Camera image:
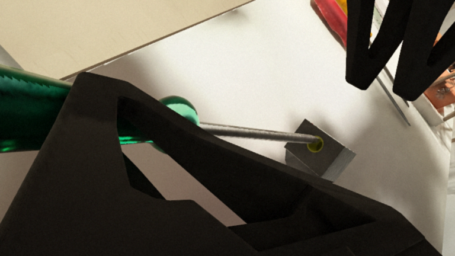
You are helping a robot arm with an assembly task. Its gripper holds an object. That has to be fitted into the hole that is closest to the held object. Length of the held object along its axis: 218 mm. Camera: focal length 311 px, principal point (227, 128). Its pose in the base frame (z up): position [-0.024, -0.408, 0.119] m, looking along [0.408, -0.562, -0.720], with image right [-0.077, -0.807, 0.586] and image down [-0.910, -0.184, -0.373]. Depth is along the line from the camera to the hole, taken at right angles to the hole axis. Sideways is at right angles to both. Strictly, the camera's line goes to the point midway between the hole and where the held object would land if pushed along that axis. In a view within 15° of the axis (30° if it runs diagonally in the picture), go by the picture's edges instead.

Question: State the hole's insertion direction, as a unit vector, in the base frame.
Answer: [0.05, -0.95, -0.30]

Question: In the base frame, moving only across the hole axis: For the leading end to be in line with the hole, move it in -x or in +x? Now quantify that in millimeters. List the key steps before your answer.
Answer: Move down in the image ≈ 3.8 mm, along [-0.71, 0.18, -0.68]
Move away from the camera ≈ 1.9 mm, along [0.70, 0.25, -0.67]
x: 3.8 × -0.71 + 1.9 × 0.7 = -1.4 mm
Final answer: -x, 1.4 mm

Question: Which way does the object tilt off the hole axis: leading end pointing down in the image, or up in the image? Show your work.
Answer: Leading end at (320, 140)
50 mm back along its center line: (282, 136)
If it were straight, that would be at (286, 120)
The difference has a component of 15.9 px down in the image
At about 1.85 px/mm, that's 15.9 / 1.85 = 8.6 mm
Its rear end leans asin(8.6 / 50) = 10° that way, so its leading end points up in the image
Final answer: Up

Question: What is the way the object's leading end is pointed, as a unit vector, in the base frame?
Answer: [0.20, -0.96, -0.21]

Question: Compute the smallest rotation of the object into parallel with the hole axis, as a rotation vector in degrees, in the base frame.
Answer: [5, 3, -8]

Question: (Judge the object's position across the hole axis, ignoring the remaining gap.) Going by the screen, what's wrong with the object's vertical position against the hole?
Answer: It's high

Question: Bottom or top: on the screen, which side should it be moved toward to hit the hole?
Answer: bottom

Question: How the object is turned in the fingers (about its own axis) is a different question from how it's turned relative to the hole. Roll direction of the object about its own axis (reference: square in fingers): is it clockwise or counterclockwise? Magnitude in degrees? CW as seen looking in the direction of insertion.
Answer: Hard to tell from this view: probably between 12 degrees counterclockwise and 43 degrees counterclockwise. I'd look again from closer, or from another side.

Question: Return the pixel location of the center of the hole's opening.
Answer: (315, 144)

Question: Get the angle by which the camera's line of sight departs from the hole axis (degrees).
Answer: 24 degrees

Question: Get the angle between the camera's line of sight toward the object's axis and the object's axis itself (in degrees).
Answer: 23 degrees

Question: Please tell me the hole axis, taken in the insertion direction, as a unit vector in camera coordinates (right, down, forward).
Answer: [0.59, 0.24, 0.77]

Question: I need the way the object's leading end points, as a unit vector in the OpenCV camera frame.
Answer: [0.63, 0.07, 0.77]

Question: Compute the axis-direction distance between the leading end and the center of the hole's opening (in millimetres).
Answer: 0.7 mm

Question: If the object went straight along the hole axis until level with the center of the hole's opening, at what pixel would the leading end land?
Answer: (320, 140)
